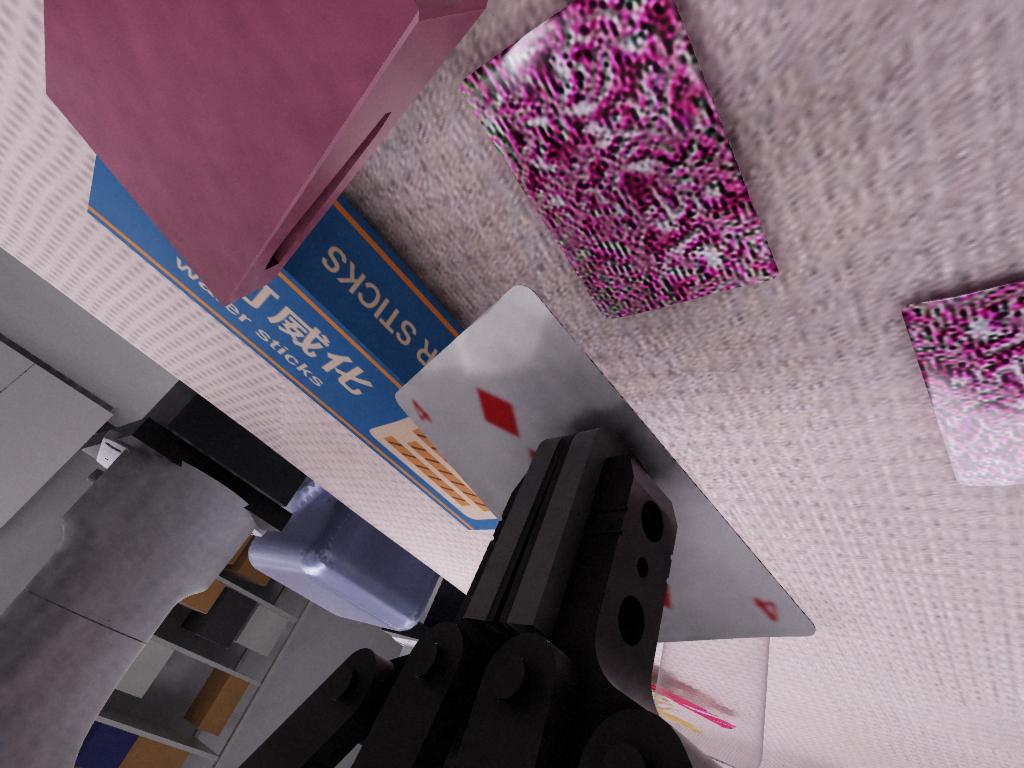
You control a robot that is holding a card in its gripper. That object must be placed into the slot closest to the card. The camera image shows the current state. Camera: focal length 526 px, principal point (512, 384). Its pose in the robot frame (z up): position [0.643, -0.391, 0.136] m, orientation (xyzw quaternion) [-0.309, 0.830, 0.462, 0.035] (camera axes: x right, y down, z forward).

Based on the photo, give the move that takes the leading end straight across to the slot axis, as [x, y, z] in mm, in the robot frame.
[1.5, 7.4, -0.5]

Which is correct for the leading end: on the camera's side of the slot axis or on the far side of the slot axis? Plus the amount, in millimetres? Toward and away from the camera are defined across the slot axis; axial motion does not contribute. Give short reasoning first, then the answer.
Leading end at (444, 348), slot at (314, 207)
Gap along the axis ≈ 38.0 mm
Pushed straight in, it lands at (327, 189)
Its miss has a component of 8.1 px towards the camera
Scale that way ≈ 1.29 px/mm
Offset = 8.1 / 1.29 = 6.3 mm
=> 6.3 mm to the camera's side

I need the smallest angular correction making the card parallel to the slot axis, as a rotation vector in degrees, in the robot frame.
[-2, 0, -8]

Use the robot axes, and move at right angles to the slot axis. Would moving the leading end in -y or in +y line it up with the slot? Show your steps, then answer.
Move right ≈ -4.2 mm, along [-0.34, -0.55, -0.76]
Move away from the camera ≈ 6.3 mm, along [0.02, 0.81, -0.59]
y: -4.2 × -0.55 + 6.3 × 0.81 = 7.4 mm
=> +y

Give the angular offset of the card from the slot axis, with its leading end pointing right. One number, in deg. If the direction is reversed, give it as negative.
-5

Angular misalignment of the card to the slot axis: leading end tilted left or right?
left

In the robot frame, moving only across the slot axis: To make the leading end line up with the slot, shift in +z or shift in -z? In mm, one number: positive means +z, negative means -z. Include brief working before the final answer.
Move right ≈ -4.2 mm, along [-0.34, -0.55, -0.76]
Move away from the camera ≈ 6.3 mm, along [0.02, 0.81, -0.59]
z: -4.2 × -0.76 + 6.3 × -0.59 = -0.5 mm
=> -0.5

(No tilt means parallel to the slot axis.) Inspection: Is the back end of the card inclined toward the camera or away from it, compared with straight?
The back end is inclined 7° toward the camera.

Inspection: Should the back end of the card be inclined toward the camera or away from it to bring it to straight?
The back end should be inclined 7° away from the camera.
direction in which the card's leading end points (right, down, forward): [-0.65, -0.75, -0.11]
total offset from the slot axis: 7.5 mm
